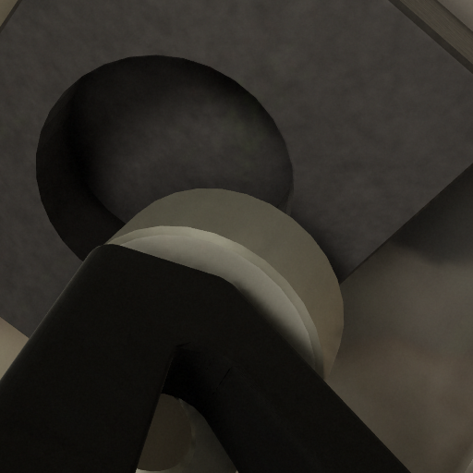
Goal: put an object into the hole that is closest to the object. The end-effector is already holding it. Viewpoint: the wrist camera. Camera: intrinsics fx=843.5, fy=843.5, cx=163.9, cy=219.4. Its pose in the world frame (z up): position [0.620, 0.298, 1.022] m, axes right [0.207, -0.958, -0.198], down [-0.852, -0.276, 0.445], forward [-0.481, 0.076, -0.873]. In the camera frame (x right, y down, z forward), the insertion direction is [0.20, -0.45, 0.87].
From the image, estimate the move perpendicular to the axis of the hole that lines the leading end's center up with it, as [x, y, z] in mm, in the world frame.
[7.0, 11.5, 0.0]
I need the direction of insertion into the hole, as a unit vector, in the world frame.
[0.00, 0.00, -1.00]
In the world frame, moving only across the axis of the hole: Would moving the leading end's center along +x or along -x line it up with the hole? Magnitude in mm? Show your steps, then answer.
Move right ≈ -12.1 mm, along [-0.08, -1.00, 0.00]
Move to the far side ≈ -6.0 mm, along [-1.00, 0.08, 0.00]
x: -12.1 × -0.08 + -6.0 × -1.0 = 7.0 mm
Final answer: +x, 7.0 mm
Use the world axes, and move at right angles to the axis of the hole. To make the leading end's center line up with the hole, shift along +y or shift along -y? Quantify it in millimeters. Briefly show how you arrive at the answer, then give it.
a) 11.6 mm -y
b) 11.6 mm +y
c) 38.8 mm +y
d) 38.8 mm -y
Move right ≈ -12.1 mm, along [-0.08, -1.00, 0.00]
Move to the far side ≈ -6.0 mm, along [-1.00, 0.08, 0.00]
y: -12.1 × -1.0 + -6.0 × 0.08 = 11.6 mm
Final answer: b
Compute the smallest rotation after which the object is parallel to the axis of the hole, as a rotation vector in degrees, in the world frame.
[10, -2, 0]
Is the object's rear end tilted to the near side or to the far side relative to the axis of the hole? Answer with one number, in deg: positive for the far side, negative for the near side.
-1
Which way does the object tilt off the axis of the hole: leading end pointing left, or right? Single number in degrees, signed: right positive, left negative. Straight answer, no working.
10
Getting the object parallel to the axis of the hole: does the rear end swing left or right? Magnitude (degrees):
right, 10 degrees
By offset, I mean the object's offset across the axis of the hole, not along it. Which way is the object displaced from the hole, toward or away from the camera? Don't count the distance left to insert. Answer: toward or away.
away
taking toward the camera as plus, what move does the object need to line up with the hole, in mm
+6.0 mm
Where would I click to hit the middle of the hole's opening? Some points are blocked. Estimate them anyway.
(161, 183)
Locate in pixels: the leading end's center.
(220, 304)
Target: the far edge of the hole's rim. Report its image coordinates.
(126, 287)
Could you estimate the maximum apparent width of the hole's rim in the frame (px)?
263 px
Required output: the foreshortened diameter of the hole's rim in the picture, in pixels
234 px
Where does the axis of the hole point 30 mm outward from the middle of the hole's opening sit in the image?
(100, 307)
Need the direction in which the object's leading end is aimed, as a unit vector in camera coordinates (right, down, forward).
[0.36, -0.36, 0.86]
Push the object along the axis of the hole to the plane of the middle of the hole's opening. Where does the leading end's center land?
(233, 253)
